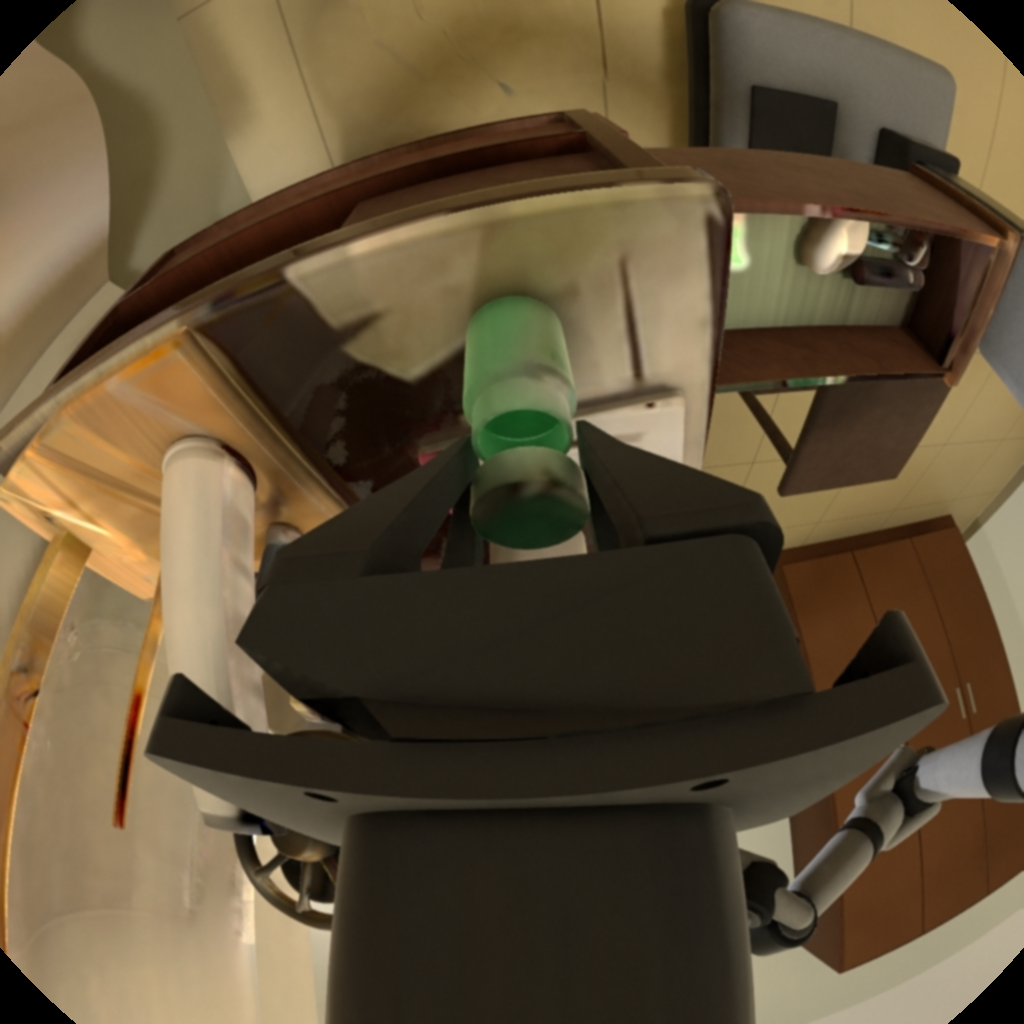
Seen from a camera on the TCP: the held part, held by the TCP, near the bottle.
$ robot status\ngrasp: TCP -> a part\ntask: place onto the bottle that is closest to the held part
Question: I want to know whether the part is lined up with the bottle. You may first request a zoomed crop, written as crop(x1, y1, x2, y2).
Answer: crop(430, 350, 620, 540)
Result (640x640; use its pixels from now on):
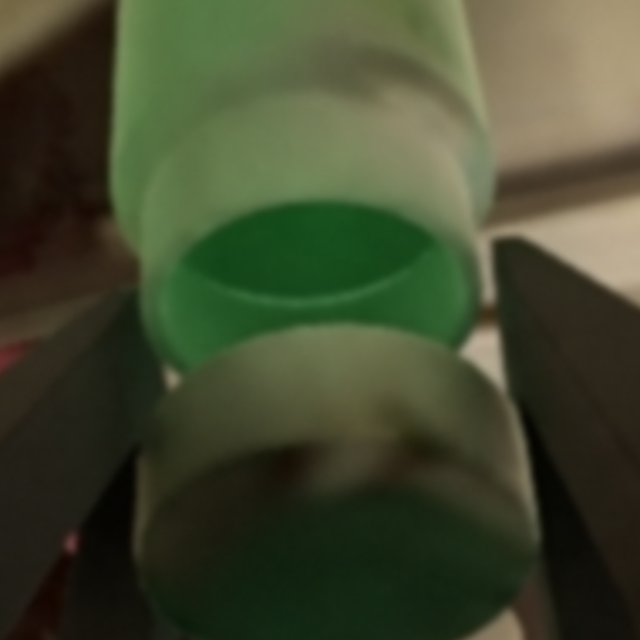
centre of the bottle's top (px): (313, 314)
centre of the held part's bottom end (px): (331, 455)
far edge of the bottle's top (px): (322, 421)
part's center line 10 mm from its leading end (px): (337, 560)
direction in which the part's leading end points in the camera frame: [-0.02, -0.80, 0.60]
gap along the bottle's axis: 0.0034 m
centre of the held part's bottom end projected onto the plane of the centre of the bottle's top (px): (329, 420)
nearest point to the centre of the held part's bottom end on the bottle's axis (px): (316, 349)
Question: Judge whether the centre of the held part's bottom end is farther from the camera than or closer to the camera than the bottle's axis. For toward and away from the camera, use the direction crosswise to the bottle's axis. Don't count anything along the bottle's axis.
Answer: farther
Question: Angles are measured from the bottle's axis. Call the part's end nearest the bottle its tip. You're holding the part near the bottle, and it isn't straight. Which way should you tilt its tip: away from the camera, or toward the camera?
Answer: toward
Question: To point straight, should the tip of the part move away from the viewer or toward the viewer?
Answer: toward
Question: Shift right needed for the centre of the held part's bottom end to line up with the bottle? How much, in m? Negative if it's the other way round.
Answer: -0.0005
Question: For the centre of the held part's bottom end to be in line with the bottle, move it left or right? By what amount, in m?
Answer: left, 0.0005 m
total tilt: 2.8°
